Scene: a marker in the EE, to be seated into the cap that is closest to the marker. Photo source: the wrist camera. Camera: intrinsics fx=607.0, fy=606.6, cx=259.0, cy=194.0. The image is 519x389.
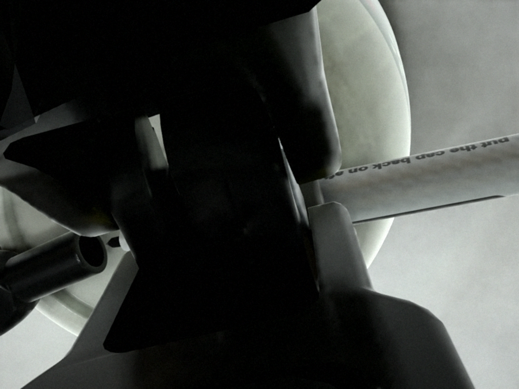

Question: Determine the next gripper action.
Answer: Tilt the marker's rear end 11.3° toward the top of the picture and 3.9° toward the viewer, pivoting on its leading end. Shift the marker 1.9 mm away from the viewer. Then guide it straight in.
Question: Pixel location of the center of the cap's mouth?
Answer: (91, 249)
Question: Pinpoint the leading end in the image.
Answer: (105, 244)
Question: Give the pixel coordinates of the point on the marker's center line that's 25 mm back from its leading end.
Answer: (226, 220)
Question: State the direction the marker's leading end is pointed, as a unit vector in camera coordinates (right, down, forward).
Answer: [-0.95, 0.19, 0.24]
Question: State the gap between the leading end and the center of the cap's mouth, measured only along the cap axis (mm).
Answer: 4.6
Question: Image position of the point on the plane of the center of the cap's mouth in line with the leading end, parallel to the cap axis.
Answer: (86, 252)
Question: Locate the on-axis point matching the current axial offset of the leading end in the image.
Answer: (110, 241)
